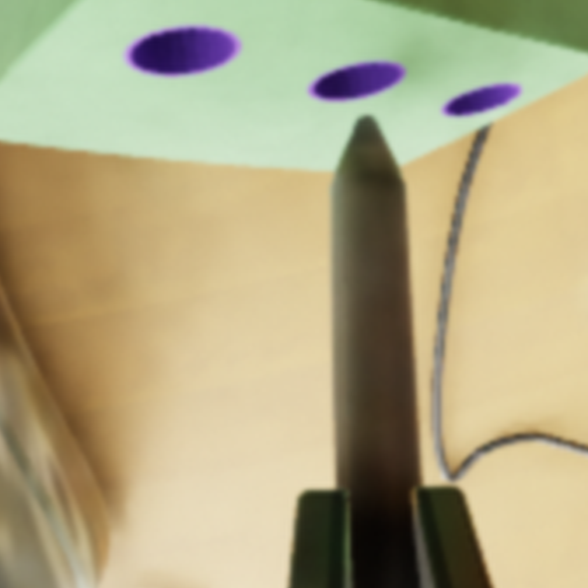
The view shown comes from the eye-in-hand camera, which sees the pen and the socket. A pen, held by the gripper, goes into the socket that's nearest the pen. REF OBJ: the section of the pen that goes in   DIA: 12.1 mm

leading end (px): [366, 117]
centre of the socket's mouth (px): [357, 82]
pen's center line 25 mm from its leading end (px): [370, 263]
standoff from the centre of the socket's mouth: 0.0065 m
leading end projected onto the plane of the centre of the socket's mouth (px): [358, 81]
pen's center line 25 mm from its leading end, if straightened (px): [401, 264]
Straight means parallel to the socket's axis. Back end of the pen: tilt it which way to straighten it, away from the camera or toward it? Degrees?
Away from the camera, 9°
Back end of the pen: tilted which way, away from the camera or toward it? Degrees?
Toward the camera, 9°
